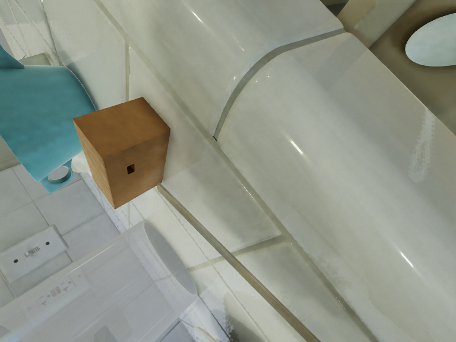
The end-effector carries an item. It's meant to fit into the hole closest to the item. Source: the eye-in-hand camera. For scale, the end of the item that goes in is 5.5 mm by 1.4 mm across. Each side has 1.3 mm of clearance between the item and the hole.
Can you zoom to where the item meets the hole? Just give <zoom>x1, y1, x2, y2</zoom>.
<zoom>120, 120, 260, 260</zoom>
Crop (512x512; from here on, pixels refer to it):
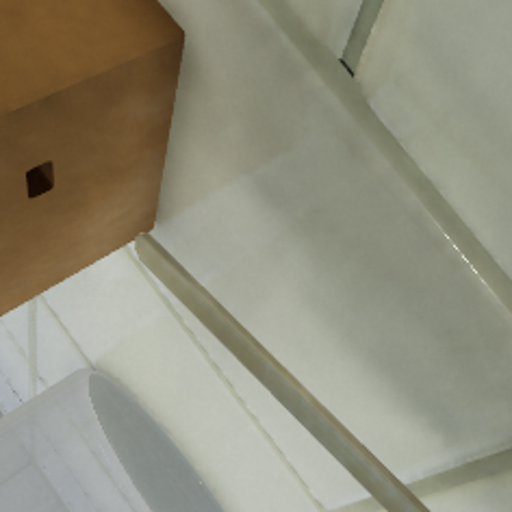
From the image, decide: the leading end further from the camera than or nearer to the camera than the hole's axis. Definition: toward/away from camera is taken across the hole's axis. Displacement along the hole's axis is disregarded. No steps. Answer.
Nearer
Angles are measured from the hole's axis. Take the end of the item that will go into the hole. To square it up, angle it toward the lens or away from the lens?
Toward the lens
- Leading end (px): (138, 241)
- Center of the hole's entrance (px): (40, 180)
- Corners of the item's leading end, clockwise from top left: (135, 230), (143, 226), (142, 252), (134, 256)
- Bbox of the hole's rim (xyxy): [26, 161, 53, 198]
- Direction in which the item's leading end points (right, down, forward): [-0.72, -0.58, 0.38]
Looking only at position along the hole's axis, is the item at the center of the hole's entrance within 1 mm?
No
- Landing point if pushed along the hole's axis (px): (64, 148)
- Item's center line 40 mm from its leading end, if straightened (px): (326, 477)
